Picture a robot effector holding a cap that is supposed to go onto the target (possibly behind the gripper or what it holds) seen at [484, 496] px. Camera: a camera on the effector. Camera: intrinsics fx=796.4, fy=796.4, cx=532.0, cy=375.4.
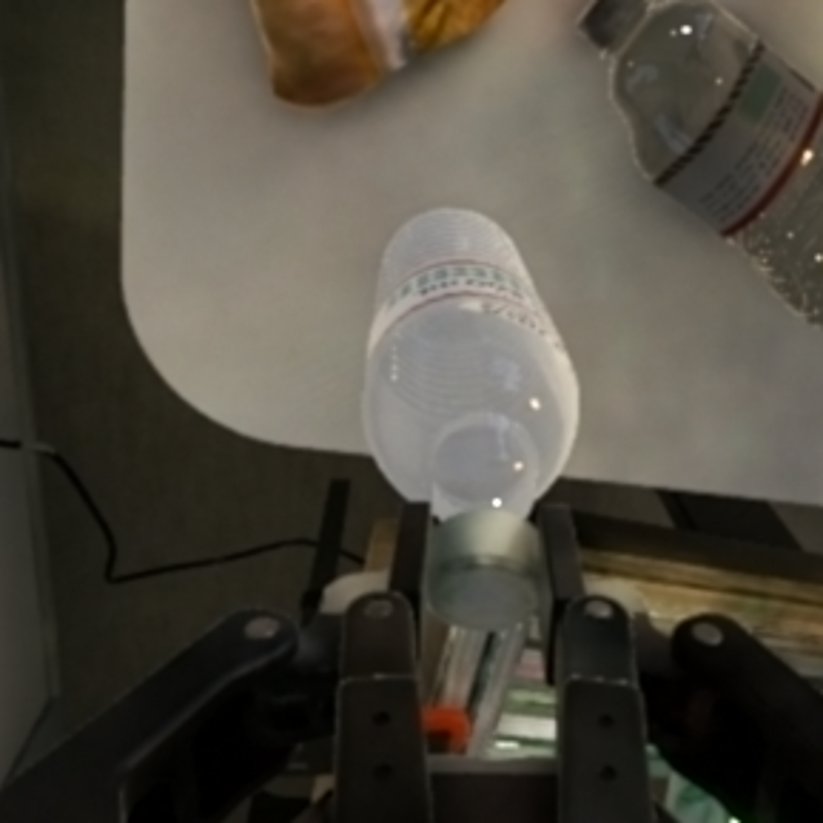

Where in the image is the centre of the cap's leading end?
[485, 548]
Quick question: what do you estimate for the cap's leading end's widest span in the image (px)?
116 px
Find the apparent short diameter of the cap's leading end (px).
76 px
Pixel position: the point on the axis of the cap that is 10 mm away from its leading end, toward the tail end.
[484, 584]
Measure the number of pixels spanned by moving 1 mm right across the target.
4.3
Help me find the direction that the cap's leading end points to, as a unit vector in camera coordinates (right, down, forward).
[-0.02, -0.62, 0.79]
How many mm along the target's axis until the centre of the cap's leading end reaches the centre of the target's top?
6.8 mm
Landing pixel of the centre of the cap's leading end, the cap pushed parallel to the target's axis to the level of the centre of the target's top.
[483, 532]
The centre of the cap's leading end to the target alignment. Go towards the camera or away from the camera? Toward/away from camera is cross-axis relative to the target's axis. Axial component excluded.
towards
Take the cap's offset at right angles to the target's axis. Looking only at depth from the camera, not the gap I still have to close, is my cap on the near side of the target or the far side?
It's on the far side.
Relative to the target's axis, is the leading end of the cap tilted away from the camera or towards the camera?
towards
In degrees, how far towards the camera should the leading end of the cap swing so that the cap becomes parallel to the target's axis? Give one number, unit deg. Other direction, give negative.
-14
